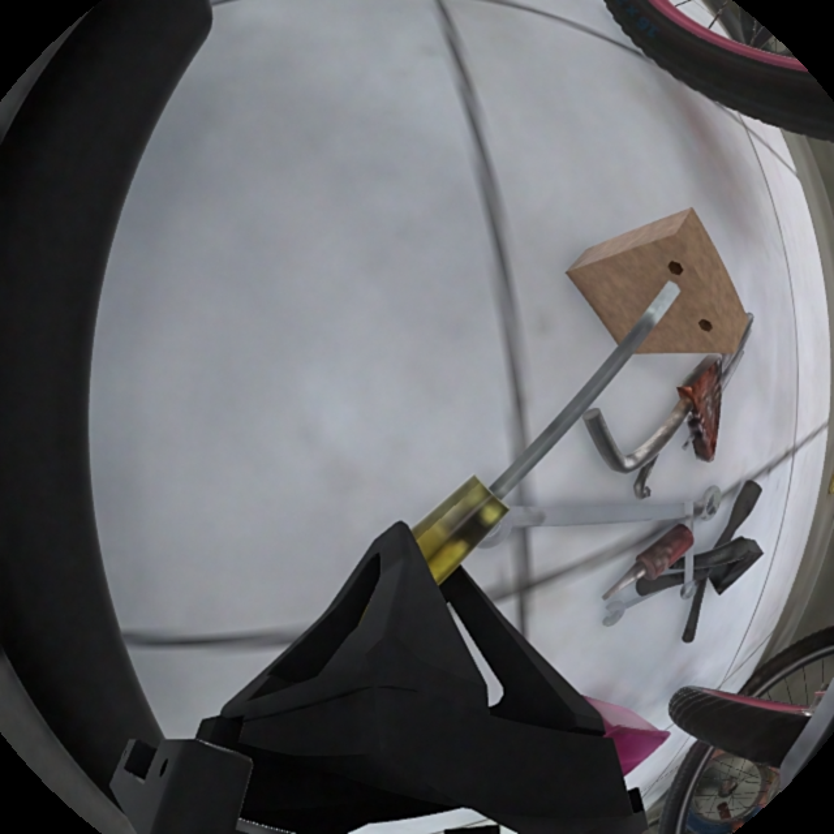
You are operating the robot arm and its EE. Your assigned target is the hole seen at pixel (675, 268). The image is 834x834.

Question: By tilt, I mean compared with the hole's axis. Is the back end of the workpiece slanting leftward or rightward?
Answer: It slants leftward.

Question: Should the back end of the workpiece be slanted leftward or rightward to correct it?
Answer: It should be slanted rightward.

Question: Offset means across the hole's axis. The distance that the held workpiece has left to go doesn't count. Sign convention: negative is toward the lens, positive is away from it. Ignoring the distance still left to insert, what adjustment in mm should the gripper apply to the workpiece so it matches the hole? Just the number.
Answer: 14

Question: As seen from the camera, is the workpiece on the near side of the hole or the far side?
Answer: near

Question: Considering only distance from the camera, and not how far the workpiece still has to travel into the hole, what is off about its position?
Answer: It is too close to the camera

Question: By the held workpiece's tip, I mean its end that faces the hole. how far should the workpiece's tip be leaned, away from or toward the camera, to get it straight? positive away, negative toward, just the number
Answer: +7°

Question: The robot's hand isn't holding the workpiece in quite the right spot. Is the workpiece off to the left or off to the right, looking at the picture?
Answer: It's off to the right.
